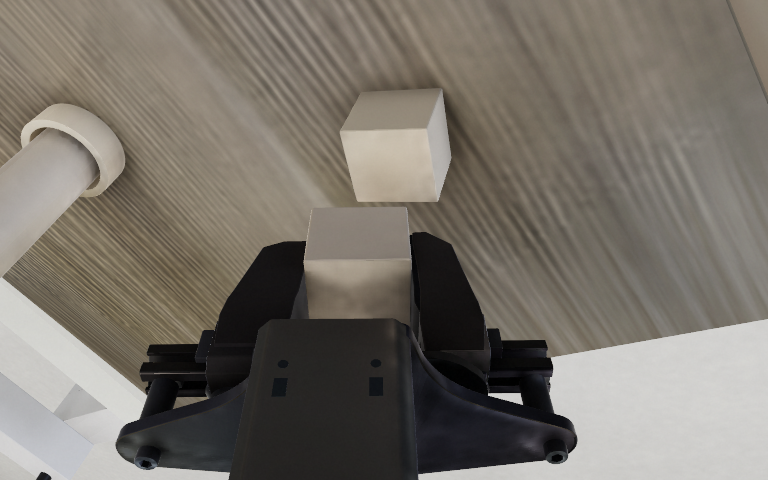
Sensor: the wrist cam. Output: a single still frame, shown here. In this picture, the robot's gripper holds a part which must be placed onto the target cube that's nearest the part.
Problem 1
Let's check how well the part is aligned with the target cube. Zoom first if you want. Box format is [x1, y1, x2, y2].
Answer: [210, 30, 540, 360]
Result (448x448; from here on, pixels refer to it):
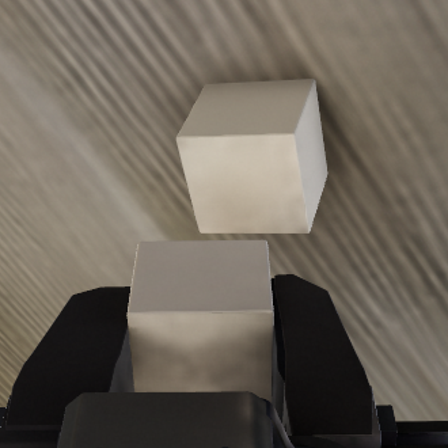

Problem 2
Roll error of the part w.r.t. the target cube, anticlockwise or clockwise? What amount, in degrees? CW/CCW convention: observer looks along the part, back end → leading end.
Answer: clockwise, 9.1°

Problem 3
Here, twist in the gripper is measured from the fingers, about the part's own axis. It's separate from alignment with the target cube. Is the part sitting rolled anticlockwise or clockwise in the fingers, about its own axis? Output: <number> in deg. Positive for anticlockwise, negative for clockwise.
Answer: 0.0

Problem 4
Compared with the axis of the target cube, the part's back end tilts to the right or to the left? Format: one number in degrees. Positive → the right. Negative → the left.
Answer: 12.1

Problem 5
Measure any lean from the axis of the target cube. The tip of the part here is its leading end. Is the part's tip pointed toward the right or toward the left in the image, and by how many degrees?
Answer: Toward the left, 12.1°

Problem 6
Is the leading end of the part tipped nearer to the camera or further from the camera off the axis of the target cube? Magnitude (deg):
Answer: further, 13.3°

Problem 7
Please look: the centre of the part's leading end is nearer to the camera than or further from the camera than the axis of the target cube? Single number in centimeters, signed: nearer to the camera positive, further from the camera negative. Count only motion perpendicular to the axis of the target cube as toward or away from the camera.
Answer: -0.9

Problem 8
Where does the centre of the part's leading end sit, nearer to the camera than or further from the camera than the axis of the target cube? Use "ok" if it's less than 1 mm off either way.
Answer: further
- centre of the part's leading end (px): (204, 294)
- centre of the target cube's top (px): (243, 187)
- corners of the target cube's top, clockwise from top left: (173, 136), (294, 134), (310, 236), (198, 234)
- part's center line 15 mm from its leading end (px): (203, 333)
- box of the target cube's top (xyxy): [173, 134, 310, 236]
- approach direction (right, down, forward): [0.25, -0.66, 0.71]
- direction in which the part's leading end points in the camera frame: [-0.02, -0.56, 0.83]
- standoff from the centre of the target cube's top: 3.1 cm
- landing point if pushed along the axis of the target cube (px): (237, 215)
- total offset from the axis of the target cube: 0.9 cm
